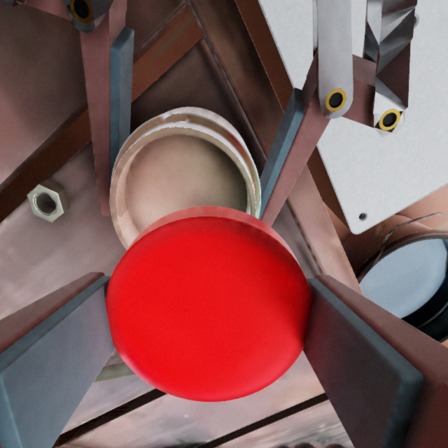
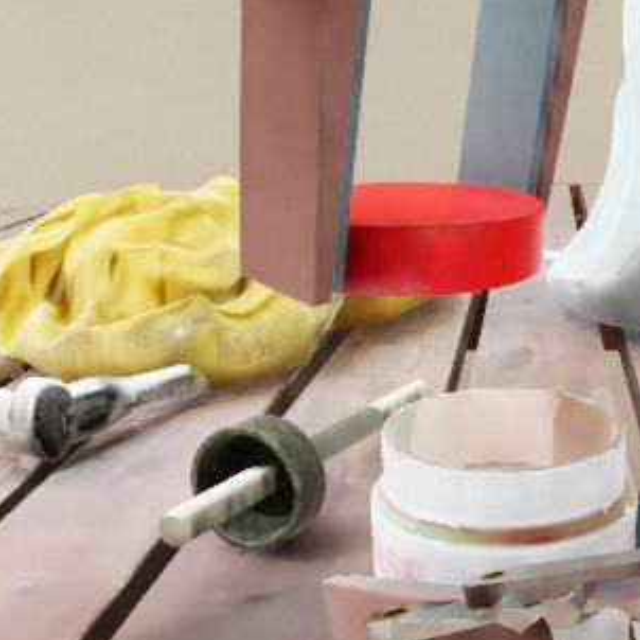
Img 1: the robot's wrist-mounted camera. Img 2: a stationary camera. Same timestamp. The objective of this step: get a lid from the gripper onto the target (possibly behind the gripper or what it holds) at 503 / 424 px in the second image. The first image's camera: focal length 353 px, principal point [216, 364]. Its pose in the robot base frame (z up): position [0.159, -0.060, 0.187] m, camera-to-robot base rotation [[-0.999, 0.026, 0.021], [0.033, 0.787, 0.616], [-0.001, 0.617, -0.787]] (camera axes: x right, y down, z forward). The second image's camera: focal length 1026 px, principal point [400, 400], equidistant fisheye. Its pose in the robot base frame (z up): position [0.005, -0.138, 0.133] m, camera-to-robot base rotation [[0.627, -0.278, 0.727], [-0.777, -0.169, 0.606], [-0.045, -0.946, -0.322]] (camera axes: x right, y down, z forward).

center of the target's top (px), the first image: [183, 214]
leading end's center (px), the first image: [209, 305]
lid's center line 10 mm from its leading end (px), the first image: [209, 321]
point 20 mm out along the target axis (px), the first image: [178, 233]
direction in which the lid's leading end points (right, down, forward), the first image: [0.01, -0.58, 0.82]
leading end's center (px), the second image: [405, 262]
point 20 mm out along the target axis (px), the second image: [501, 332]
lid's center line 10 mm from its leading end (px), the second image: [404, 213]
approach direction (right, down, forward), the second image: [0.05, 0.95, 0.32]
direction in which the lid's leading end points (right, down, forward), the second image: [0.01, 0.94, 0.35]
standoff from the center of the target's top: 34.5 mm
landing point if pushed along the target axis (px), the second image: [412, 422]
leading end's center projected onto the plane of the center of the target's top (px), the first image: [211, 260]
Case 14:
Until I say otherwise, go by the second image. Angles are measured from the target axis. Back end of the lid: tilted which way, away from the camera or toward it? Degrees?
Toward the camera, 2°
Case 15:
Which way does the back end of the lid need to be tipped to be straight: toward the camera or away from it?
The back end needs to be tipped away from the camera.
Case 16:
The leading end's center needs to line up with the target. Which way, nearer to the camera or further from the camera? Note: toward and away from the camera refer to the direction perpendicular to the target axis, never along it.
nearer
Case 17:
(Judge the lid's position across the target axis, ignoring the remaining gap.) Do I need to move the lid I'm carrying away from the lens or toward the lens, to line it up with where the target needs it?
I need to move it toward the lens.
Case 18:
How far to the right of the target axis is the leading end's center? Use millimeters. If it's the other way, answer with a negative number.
-19.1
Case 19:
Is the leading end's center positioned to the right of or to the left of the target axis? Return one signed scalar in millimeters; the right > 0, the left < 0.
-19.1
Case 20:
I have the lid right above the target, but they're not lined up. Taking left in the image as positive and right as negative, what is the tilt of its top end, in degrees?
-2°
